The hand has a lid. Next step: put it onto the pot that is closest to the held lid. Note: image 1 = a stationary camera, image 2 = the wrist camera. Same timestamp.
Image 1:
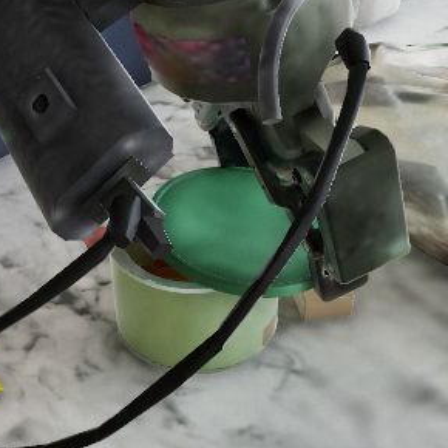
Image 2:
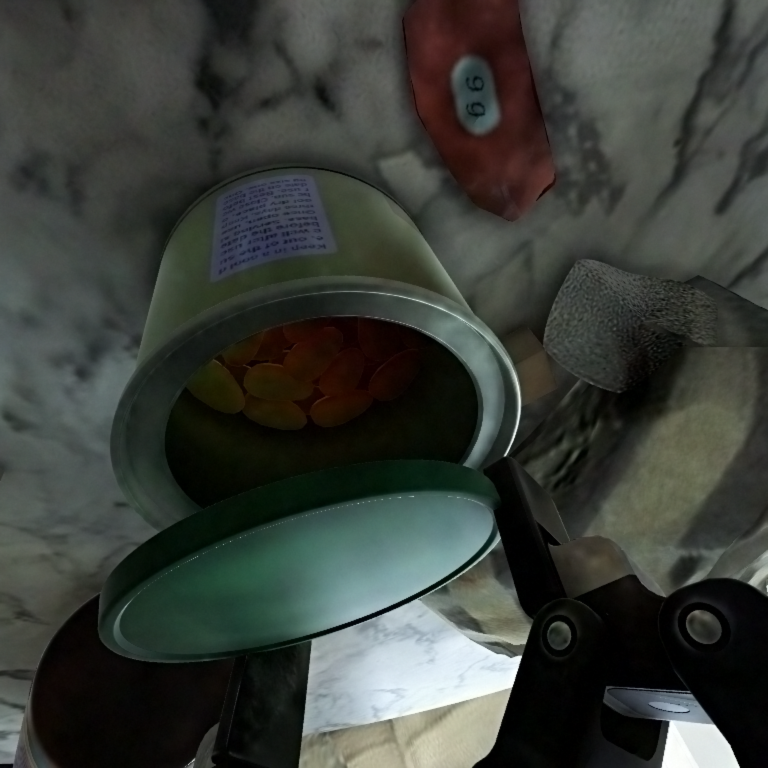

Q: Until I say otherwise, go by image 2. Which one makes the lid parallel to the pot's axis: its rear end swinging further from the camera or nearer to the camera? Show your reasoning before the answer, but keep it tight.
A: If it were straight, the lid would be seen about 62° from end-on
It's seen about 71° from end-on
Its rear end leans 71 - 62 = 9° further from the camera, so its leading end points nearer to the camera
=> nearer

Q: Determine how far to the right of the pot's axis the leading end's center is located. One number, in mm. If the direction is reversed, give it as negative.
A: -7.2

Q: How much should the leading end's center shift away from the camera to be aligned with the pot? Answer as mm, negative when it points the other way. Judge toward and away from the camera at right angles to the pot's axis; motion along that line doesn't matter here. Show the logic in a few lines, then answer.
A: Image 2: leading end at (320, 564), pot at (335, 460)
Image 1: leading end at (241, 231), pot at (193, 229)
Let g be the gap along the axis, d the offset away from image 2's camera, and s the offset to the right in image 2
s ≈ -7.2 mm
In image 2 it looks 22.7 mm out along the axis: 0.77 g + 0.63 d + 0.03 s = 22.7
In image 1 it looks 21.7 mm across the axis (right is positive): 0.96 d + 0.27 s = 21.7
Solving: g = 9.6 mm, d = 24.6 mm
=> -24.6
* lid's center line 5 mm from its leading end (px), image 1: (243, 223)
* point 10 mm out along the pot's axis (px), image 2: (343, 498)
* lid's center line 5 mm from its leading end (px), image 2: (324, 585)
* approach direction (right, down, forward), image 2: [-0.23, -0.65, 0.73]
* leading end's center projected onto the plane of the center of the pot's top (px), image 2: (315, 529)
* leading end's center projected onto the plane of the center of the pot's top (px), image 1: (240, 246)
